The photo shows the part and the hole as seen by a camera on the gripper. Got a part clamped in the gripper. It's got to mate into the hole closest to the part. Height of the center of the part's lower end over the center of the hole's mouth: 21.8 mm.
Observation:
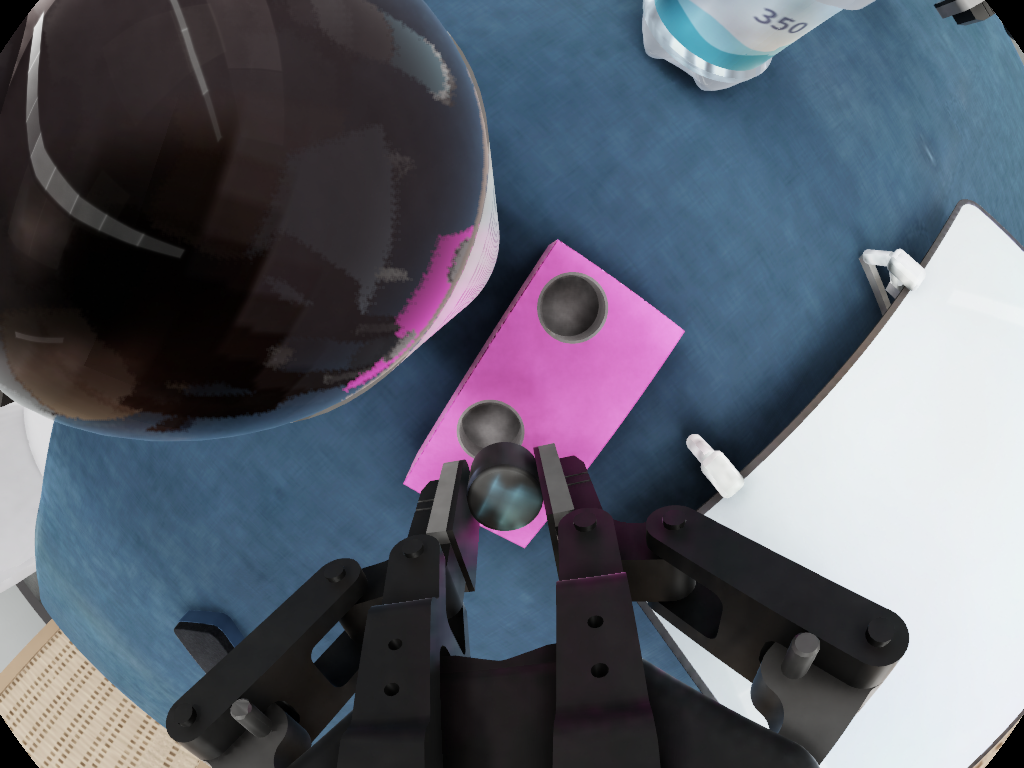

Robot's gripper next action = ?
Shift the part 5.4 mm left and 5.6 mm toward the camera. Then guide it straight in.
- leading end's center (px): [504, 473]
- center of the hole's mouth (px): [490, 432]
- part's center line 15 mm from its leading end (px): [504, 495]
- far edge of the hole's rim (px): [489, 460]
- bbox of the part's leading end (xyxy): [470, 441, 538, 502]
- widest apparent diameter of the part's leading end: 69 px
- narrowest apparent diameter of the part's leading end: 60 px
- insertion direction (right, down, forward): [-0.02, -0.26, 0.97]
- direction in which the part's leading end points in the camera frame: [-0.02, -0.25, 0.97]
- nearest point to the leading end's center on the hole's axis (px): [488, 457]
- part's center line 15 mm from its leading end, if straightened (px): [504, 496]
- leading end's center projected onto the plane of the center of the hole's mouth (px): [504, 446]
